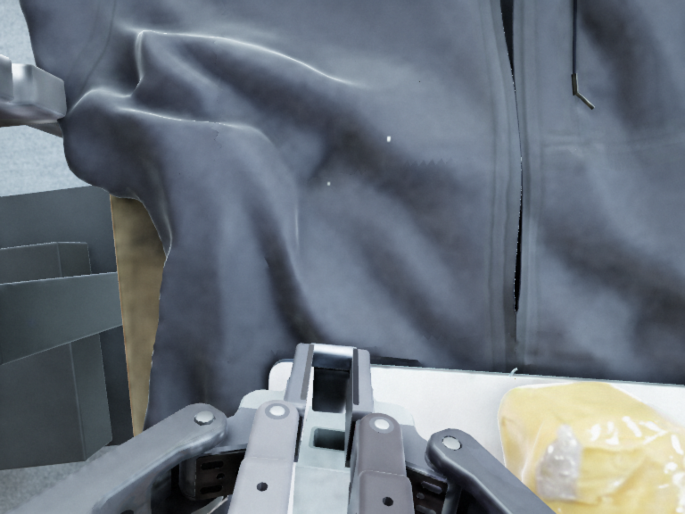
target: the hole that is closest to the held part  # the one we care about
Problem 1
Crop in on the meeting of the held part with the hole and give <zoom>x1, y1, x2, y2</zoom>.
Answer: <zoom>220, 330, 390, 500</zoom>
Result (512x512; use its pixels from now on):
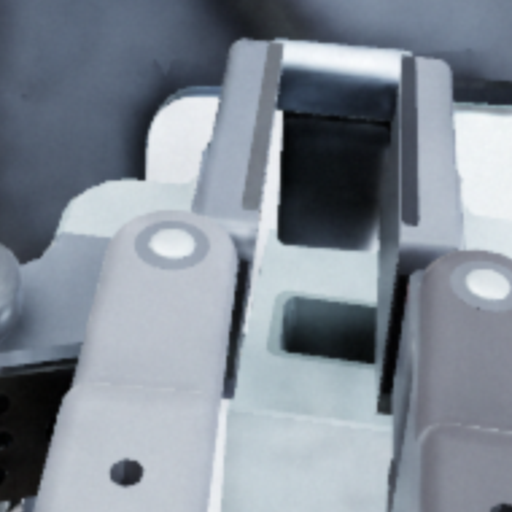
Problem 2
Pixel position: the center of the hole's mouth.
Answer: [336, 329]
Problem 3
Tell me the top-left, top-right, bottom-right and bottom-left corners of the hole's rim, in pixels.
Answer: [286, 294], [395, 309], [389, 366], [274, 351]
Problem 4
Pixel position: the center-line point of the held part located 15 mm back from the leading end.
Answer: [337, 130]
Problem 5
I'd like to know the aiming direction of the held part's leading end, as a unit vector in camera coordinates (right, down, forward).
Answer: [-0.08, 0.94, 0.34]
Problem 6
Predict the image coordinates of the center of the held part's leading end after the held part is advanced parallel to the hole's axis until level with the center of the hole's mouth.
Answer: [319, 328]
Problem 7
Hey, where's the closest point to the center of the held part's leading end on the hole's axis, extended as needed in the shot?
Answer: [345, 233]
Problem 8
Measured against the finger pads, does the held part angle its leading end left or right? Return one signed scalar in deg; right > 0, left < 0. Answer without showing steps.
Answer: 3
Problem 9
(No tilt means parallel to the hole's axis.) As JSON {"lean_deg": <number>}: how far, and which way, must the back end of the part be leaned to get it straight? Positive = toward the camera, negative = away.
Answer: {"lean_deg": 2}
